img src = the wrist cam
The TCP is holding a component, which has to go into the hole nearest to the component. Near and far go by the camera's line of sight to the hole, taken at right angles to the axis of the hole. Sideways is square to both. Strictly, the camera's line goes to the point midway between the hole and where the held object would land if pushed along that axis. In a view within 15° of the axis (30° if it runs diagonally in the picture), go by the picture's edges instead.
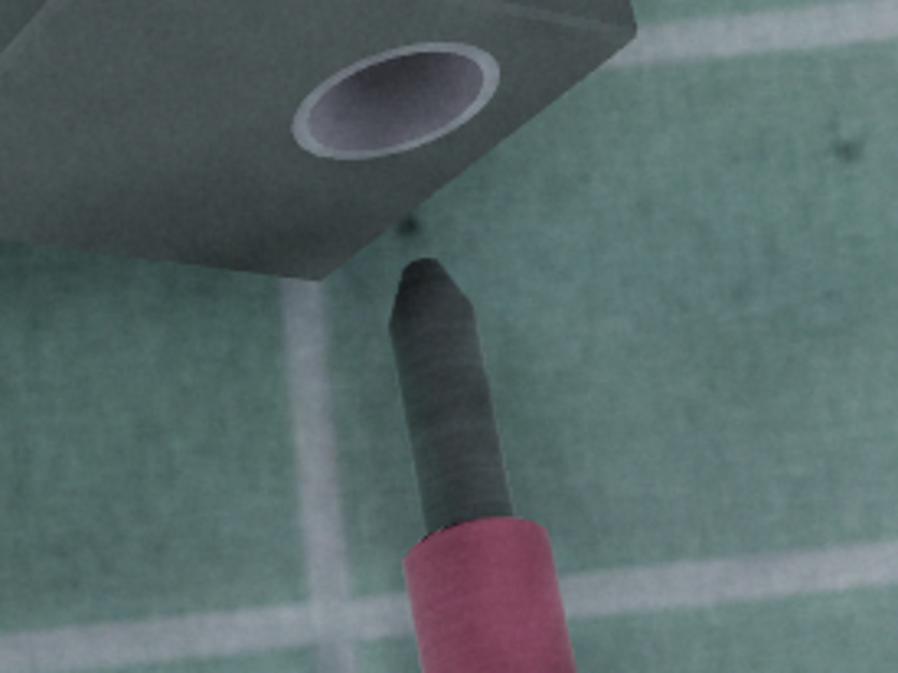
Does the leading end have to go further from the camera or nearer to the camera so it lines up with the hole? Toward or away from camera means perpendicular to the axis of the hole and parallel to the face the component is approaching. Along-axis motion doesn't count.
Nearer
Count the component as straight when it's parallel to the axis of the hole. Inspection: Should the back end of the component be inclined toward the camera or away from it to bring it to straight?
The back end should be inclined 6° away from the camera.
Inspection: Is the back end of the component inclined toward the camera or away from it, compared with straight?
The back end is inclined 6° toward the camera.
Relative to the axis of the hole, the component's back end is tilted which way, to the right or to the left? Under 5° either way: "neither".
neither
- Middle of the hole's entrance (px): (394, 103)
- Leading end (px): (420, 265)
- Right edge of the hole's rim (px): (483, 76)
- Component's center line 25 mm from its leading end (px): (491, 636)
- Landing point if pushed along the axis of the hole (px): (403, 186)
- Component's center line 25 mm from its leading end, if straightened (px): (501, 651)
